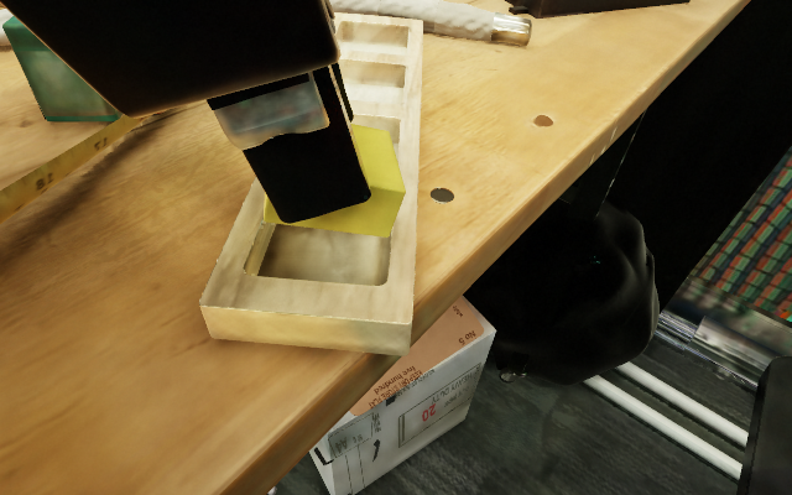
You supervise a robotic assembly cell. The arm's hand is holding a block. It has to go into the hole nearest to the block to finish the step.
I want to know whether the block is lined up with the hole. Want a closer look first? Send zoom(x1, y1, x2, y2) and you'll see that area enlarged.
zoom(130, 110, 410, 390)
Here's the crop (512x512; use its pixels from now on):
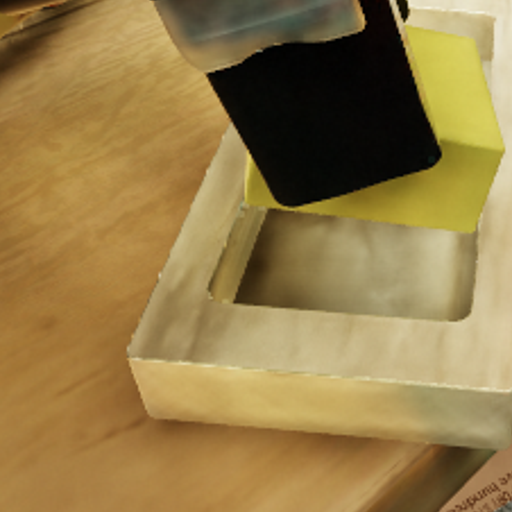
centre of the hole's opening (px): [359, 221]
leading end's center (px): [358, 158]
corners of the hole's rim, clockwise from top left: [268, 137], [487, 157], [470, 325], [202, 301]
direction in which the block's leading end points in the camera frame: [-0.31, 0.71, 0.63]
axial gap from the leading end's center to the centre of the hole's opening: 13.2 mm
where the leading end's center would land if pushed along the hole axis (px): [361, 224]
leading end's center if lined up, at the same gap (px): [356, 156]

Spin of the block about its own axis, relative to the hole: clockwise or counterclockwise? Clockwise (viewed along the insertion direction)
counterclockwise

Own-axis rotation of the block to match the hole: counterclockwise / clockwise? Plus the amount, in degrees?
clockwise, 13 degrees

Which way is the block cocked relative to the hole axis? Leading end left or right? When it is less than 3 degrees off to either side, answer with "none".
left

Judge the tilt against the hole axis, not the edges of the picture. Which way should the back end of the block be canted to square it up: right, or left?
It should be canted left.

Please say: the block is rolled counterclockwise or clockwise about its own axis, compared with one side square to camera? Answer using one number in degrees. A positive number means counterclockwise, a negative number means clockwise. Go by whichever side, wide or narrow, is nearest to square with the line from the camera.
13

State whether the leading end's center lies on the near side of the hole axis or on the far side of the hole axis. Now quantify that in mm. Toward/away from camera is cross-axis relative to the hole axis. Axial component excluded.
near side, 0.5 mm
